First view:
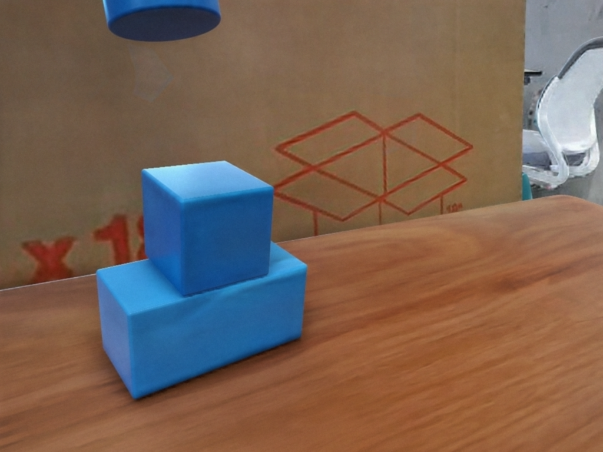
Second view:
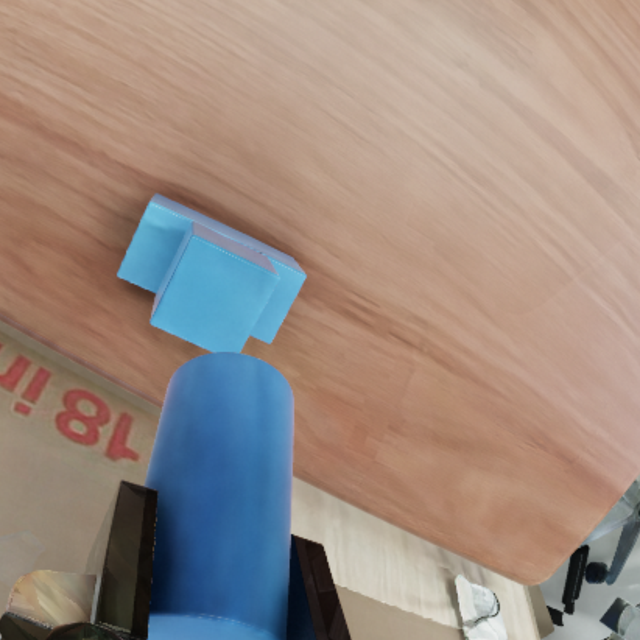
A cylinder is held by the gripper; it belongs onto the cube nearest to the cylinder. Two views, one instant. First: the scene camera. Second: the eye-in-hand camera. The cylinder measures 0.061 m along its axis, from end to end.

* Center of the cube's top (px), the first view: (206, 177)
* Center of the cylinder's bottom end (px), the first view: (166, 26)
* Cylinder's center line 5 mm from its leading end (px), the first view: (163, 7)
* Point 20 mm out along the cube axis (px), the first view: (207, 109)
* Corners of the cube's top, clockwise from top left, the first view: (139, 168), (226, 159), (276, 186), (180, 200)
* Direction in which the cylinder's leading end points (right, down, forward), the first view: [0.14, 0.98, 0.11]
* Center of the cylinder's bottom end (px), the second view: (230, 398)
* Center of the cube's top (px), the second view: (214, 300)
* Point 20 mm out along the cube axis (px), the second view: (217, 322)
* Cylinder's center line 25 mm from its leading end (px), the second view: (219, 484)
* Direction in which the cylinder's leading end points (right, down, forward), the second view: [0.12, -0.64, 0.76]
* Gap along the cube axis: 40.6 mm
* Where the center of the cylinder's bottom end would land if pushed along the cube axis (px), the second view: (221, 339)
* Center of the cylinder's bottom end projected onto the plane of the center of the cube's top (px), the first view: (169, 171)
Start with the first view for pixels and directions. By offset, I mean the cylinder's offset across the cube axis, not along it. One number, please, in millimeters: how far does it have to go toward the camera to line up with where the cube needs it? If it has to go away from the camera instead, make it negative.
+5.9 mm
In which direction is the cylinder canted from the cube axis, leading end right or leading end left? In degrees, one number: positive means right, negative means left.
9
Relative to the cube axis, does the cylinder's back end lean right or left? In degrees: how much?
9° left
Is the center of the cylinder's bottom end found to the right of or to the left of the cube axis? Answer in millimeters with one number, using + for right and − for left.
-10.7
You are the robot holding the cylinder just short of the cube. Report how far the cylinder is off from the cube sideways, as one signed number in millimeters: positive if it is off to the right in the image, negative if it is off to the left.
-10.7 mm
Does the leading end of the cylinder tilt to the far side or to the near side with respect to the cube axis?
Near side
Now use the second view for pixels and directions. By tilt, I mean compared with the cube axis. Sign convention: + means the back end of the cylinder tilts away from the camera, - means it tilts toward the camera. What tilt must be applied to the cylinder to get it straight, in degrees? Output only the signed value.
-18
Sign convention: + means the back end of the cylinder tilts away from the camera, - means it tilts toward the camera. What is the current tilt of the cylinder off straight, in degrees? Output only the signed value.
+18
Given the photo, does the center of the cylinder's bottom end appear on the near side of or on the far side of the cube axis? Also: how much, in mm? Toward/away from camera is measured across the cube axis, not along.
12.2 mm to the far side
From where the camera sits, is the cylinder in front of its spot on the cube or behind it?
behind
